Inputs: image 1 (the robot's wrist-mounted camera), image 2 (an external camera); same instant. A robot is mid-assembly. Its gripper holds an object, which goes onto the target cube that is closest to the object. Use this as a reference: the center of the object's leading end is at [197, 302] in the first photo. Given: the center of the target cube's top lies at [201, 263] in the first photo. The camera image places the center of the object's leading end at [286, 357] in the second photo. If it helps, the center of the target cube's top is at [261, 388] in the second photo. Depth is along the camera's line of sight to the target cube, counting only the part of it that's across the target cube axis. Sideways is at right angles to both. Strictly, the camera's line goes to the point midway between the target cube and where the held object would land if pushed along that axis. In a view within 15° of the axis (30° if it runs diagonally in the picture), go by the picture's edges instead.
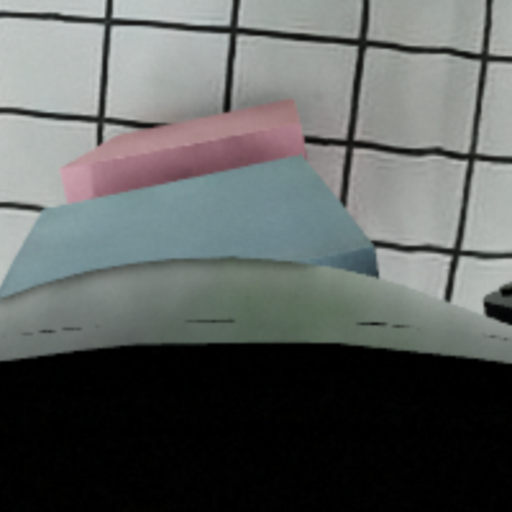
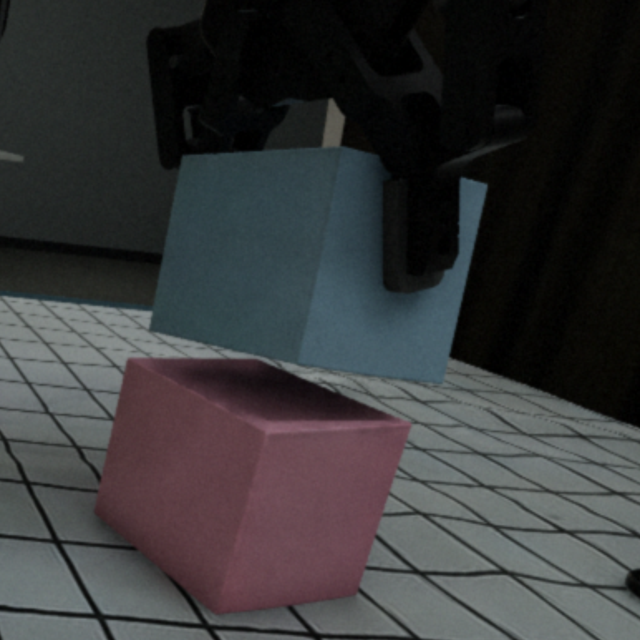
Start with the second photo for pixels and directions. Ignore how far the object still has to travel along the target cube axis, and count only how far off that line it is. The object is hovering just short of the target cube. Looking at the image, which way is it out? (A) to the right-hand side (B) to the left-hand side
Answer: A
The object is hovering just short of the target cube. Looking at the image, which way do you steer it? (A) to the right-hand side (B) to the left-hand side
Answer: B
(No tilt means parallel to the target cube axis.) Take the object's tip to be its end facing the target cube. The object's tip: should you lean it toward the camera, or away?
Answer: away
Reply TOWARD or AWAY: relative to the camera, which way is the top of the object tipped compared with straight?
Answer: AWAY
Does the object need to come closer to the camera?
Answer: Yes.
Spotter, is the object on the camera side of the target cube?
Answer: No
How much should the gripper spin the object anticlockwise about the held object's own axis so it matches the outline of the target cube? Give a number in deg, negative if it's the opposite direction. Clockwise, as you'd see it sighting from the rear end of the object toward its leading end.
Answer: +0.5
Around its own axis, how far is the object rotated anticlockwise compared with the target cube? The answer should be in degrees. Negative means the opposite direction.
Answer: -0.5
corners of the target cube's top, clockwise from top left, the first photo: [57, 168], [301, 120], [342, 350], [112, 384]
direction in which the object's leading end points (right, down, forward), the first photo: [-0.01, -0.18, 0.98]
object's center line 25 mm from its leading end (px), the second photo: [299, 292]
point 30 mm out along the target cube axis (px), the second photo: [281, 312]
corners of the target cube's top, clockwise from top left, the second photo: [125, 356], [256, 357], [415, 424], [266, 429]
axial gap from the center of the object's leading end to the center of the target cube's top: 12.8 mm
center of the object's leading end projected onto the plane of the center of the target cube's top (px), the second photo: [277, 389]
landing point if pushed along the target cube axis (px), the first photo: [202, 286]
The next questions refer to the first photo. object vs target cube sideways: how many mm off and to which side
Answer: 2.5 mm, right
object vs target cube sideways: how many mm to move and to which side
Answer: 2.5 mm, left
